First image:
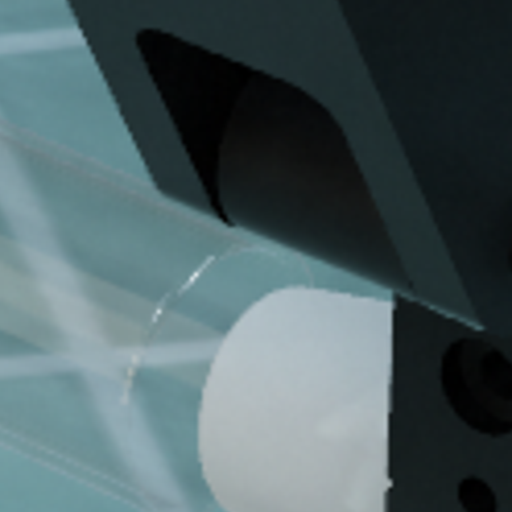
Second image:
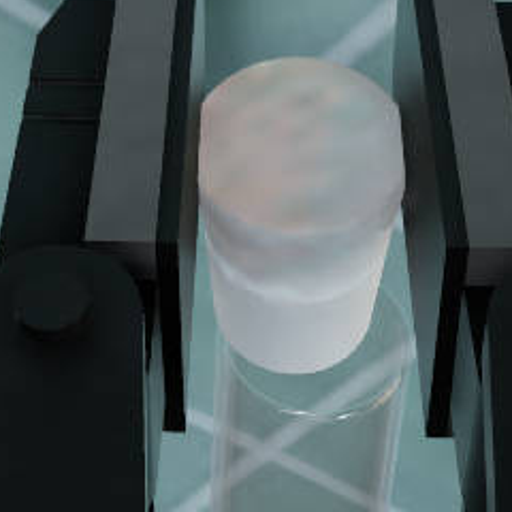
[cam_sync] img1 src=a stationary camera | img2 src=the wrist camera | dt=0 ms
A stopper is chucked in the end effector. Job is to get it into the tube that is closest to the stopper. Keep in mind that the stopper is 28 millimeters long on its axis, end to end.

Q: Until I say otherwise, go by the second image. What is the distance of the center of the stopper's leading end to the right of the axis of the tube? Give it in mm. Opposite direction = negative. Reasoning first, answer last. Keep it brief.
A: Leading end at [292, 305], tube at [314, 334]
Gap along the axis ≈ 2.2 mm
Pushed straight in, it lands at [291, 319]
Its miss has a component of 24.2 px to the left
Scale that way ≈ 9.89 px/mm
Offset = 24.2 / 9.89 = 2.4 mm
=> -2.4

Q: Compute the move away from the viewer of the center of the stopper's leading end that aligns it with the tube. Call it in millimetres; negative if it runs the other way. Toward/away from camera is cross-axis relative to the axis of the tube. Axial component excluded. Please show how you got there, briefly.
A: The second image: leading end at [292, 305], tube at [314, 334]
The first image: leading end at [270, 403], tube at [222, 381]
Let g be the gap along the axis, d the offset away from the second image's camera, and s the offset to the right in the second image
s ≈ -2.4 mm
In the second image it looks 2.6 mm out along the axis: 0.62 g + 0.79 d + 0.01 s = 2.6
In the first image it looks 0.1 mm across the axis (down is positive): 0.85 d + 0.53 s = 0.1
Solving: g = 2.2 mm, d = 1.6 mm
=> -1.6

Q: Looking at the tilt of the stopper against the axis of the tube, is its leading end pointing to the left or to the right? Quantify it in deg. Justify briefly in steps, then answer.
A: Leading end at [292, 305]
20 mm back along its center line: [298, 191]
If it were straight, that would be at [303, 168]
The difference has a component of 3.2 px to the left
At about 10.77 px/mm, that's 3.2 / 10.77 = 0.3 mm
Its back end leans asin(0.3 / 20) = 1° that way, so its leading end points to the right
=> 1° right

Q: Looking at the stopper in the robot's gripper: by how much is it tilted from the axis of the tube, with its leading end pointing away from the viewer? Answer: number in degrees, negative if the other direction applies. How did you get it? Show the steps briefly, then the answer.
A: Leading end at [292, 305]
20 mm back along its center line: [298, 191]
If it were straight, that would be at [303, 168]
The difference has a component of 22.6 px toward the viewer
At about 7.93 px/mm, that's 22.6 / 7.93 = 2.8 mm
Its back end leans asin(2.8 / 20) = 8° that way, so its leading end points away from the viewer
=> 8

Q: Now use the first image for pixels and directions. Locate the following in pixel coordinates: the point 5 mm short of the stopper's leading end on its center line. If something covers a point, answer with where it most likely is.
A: [330, 419]

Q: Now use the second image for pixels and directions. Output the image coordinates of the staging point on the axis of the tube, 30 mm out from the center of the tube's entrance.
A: [334, 123]

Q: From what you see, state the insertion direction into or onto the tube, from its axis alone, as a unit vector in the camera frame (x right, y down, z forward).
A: [-0.01, 0.80, 0.61]

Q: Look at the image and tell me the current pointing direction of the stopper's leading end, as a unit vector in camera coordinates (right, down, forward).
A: [0.02, 0.70, 0.71]

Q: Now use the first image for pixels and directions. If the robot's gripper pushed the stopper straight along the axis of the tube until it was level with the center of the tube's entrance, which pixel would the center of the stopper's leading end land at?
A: [244, 392]

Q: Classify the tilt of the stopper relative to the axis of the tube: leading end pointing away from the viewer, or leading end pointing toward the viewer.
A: Away
